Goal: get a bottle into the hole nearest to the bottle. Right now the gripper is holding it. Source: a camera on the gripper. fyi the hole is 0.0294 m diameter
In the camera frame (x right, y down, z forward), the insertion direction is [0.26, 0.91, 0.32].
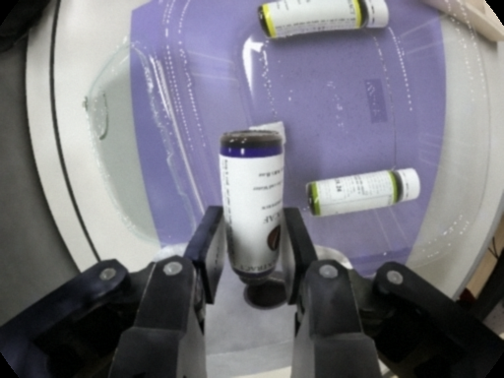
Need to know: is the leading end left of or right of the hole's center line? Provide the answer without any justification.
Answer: Left
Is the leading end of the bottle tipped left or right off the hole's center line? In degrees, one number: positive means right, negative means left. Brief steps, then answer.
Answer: Leading end at (254,274)
50 mm back along its center line: (251,182)
If it were straight, that would be at (222,184)
The difference has a component of 28.0 px right
At about 2.52 px/mm, that's 28.0 / 2.52 = 11.1 mm
Its rear end leans asin(11.1 / 50) = 13° that way, so its leading end points left
Answer: -13
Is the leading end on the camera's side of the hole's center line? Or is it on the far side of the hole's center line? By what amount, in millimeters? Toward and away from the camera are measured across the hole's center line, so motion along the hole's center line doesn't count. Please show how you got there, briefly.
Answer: Leading end at (254,274), hole at (269,288)
Gap along the axis ≈ 25.3 mm
Pushed straight in, it lands at (265,303)
Its miss has a component of 12.7 px towards the camera
Scale that way ≈ 1.18 px/mm
Offset = 12.7 / 1.18 = 10.8 mm
Answer: Camera's side, 10.8 mm
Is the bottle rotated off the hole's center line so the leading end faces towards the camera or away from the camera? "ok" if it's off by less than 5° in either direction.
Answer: Away
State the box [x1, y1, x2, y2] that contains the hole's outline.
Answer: [246, 273, 292, 307]
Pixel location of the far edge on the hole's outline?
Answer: (264,274)
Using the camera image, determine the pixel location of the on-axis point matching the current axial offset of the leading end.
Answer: (259,259)
